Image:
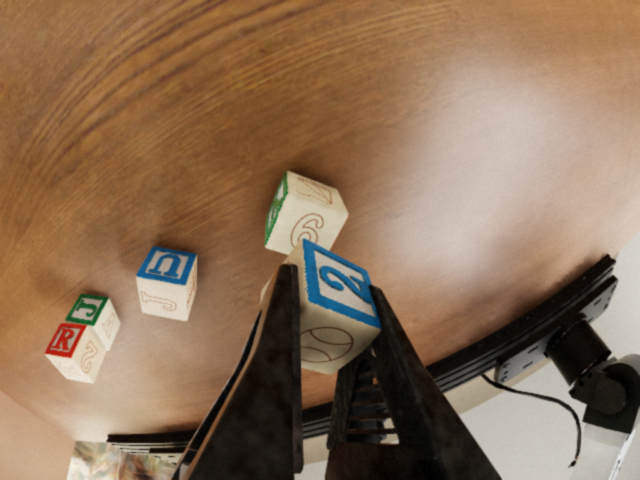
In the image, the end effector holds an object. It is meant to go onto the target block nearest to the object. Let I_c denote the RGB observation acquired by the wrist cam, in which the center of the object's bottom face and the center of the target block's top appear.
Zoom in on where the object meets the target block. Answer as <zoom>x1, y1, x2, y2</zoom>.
<zoom>170, 140, 420, 390</zoom>
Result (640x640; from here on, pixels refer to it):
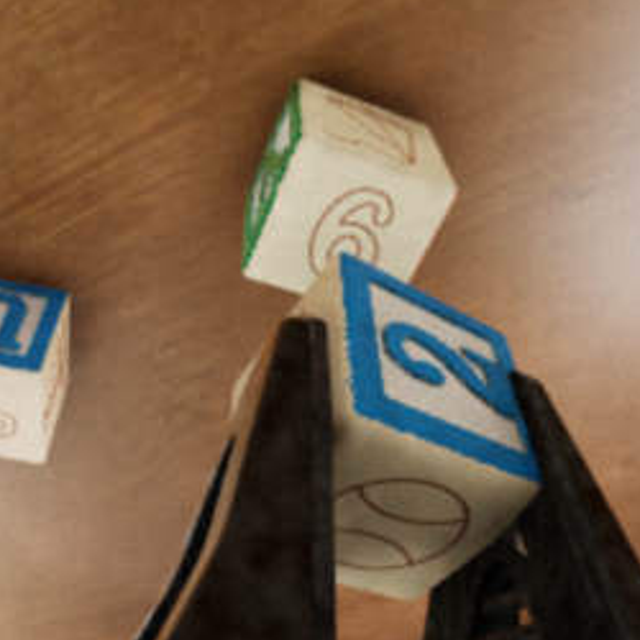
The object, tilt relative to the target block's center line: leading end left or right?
Right
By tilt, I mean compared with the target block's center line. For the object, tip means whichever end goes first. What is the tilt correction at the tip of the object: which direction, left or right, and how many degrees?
Left, 2°
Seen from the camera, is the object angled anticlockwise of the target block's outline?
No
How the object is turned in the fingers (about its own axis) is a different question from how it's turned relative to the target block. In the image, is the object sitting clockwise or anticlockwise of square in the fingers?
clockwise
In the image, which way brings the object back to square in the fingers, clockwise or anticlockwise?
anticlockwise
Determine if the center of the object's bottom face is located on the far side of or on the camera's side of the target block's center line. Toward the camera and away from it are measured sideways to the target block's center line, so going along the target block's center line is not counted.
Far side
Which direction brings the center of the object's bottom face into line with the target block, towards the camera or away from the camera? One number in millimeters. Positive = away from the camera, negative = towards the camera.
-5
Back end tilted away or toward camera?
away
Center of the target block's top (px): x=348, y=235
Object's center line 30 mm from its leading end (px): x=388, y=526
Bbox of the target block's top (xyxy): [239, 132, 462, 322]
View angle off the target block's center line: 31°
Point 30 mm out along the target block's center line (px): x=367, y=343
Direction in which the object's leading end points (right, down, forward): [-0.10, -0.56, 0.82]
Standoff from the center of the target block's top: 27 mm
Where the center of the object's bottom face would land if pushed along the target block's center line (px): x=350, y=261
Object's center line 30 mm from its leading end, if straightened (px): x=396, y=521
